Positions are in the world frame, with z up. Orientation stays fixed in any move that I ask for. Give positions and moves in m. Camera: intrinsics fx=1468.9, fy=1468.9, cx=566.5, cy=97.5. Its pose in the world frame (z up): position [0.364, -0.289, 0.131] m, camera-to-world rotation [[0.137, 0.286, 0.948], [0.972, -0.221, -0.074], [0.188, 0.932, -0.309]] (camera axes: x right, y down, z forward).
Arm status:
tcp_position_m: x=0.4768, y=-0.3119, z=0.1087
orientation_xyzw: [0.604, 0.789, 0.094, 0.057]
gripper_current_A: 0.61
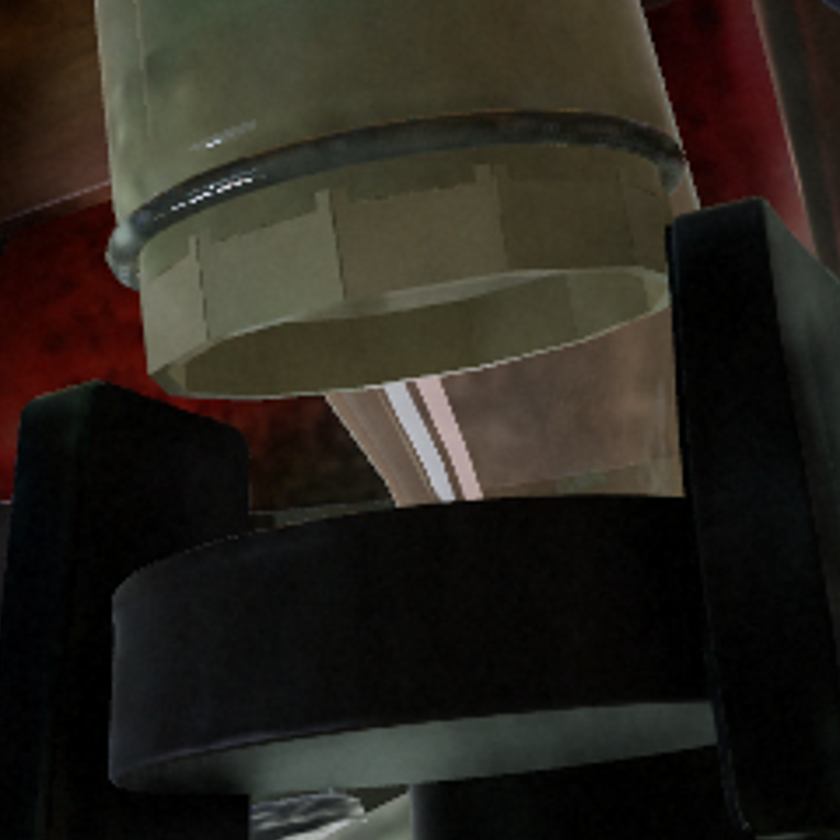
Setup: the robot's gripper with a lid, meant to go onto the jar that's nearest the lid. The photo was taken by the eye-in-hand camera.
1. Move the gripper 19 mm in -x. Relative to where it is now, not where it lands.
x=-0.0190, y=0.0000, z=0.0000
